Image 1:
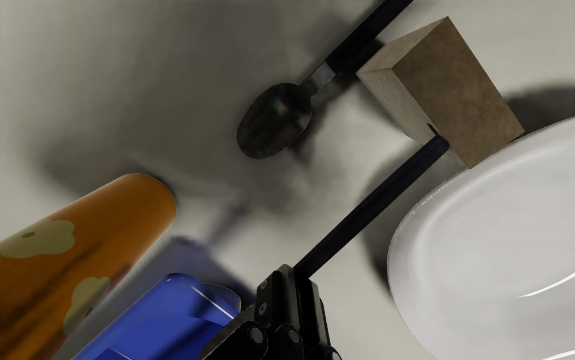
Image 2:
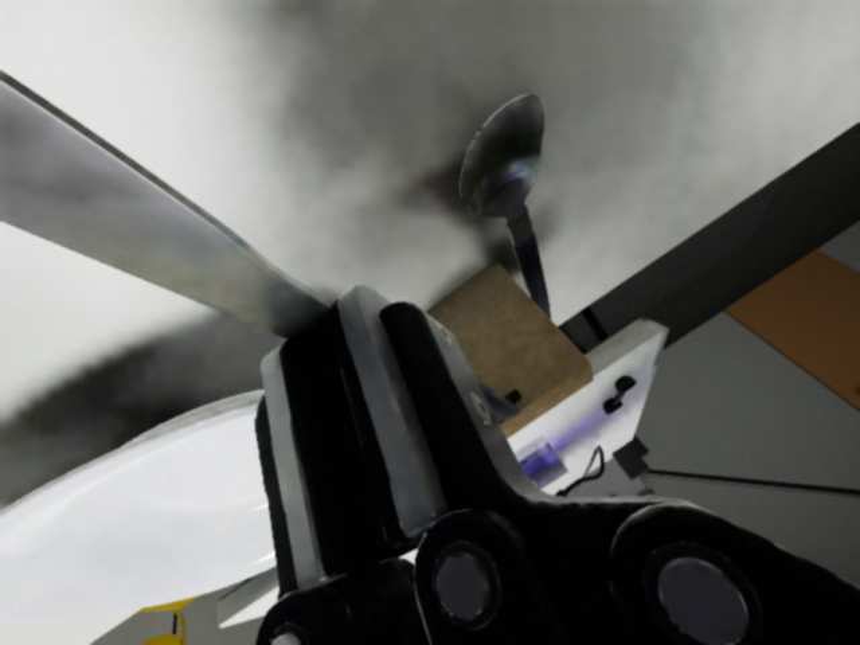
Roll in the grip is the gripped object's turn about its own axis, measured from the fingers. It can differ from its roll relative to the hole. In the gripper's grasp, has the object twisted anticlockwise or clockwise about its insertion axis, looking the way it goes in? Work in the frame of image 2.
Clockwise
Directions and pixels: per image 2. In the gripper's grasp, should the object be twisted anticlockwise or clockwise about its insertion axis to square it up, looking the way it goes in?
Anticlockwise
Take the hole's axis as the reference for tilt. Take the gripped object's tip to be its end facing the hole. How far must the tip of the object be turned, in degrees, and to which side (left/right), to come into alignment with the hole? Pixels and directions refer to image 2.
4 degrees, left
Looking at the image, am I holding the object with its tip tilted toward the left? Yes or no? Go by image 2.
No
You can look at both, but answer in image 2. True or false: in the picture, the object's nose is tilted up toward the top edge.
True
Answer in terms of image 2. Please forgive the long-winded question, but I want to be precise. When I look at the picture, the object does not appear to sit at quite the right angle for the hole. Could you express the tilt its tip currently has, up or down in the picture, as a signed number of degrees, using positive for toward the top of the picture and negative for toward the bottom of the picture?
+4°
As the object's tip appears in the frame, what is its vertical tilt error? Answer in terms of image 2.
Tip tilted up
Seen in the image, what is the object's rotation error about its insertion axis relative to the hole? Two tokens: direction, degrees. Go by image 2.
clockwise 15
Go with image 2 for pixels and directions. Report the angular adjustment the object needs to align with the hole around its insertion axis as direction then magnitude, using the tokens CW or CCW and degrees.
CCW 15
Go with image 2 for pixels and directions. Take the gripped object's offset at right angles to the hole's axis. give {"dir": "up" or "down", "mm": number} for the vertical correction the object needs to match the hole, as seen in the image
{"dir": "up", "mm": 6}
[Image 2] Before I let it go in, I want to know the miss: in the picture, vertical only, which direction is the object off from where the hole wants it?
Down
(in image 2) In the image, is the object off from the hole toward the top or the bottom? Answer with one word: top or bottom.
bottom
